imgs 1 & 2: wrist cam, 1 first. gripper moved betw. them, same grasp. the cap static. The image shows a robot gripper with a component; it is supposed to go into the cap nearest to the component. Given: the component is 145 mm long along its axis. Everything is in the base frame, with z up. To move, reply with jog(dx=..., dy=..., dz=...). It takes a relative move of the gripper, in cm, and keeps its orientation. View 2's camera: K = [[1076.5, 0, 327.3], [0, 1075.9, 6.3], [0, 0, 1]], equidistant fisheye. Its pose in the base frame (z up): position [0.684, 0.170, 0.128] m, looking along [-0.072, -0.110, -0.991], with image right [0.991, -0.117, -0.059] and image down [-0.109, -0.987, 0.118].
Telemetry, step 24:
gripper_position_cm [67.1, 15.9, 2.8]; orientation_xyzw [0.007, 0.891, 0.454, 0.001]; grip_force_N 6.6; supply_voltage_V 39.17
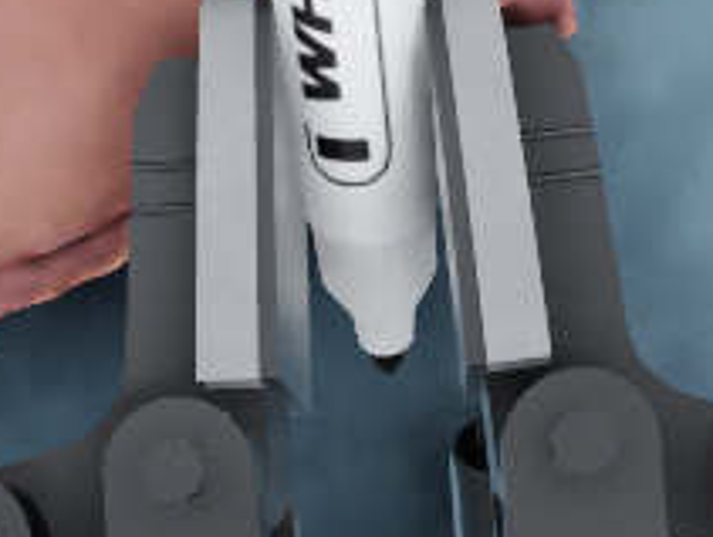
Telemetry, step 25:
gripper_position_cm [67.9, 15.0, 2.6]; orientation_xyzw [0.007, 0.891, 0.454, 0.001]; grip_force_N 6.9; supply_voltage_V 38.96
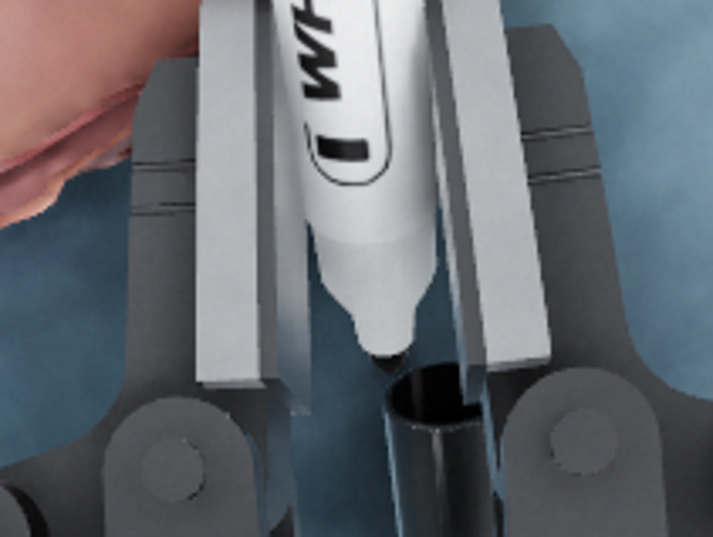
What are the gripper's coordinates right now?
[67.9, 15.0, 2.6]
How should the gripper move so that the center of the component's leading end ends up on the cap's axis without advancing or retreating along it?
jog(dx=0.6, dy=0.0, dz=0.1)
